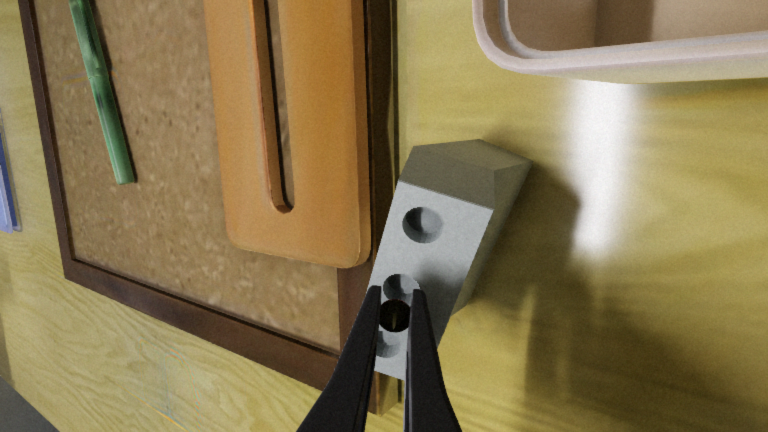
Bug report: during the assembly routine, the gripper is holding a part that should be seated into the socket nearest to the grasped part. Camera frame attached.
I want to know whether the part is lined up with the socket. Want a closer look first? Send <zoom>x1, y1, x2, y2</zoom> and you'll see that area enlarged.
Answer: <zoom>350, 260, 470, 380</zoom>
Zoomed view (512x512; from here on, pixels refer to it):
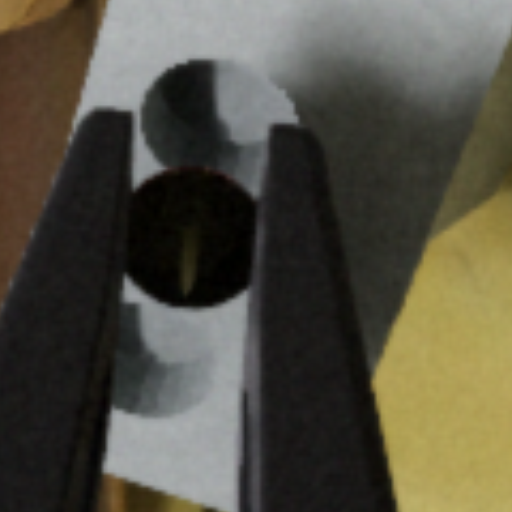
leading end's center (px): [192, 224]
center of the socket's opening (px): [219, 127]
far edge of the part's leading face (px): [176, 286]
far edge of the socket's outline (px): [202, 189]
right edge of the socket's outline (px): [298, 149]
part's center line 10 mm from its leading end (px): [186, 288]
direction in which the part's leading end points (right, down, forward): [0.06, -0.23, 0.97]
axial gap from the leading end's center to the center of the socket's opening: 11.5 mm
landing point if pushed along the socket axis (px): [218, 130]
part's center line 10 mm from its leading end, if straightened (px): [166, 317]
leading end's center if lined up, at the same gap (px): [193, 220]
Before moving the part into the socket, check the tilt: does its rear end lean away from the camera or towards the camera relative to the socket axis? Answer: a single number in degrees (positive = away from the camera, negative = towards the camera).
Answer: -15
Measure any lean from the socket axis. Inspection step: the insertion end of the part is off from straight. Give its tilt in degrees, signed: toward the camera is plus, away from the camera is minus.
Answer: -15°
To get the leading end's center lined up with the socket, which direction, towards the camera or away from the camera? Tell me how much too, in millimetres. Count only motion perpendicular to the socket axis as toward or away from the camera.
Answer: 0.3 mm towards
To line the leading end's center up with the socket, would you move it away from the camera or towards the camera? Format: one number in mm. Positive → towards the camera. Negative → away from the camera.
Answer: +0.3
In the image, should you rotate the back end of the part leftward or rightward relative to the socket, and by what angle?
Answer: Leftward, 4°
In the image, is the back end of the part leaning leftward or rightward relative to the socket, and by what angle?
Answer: Rightward, 4°
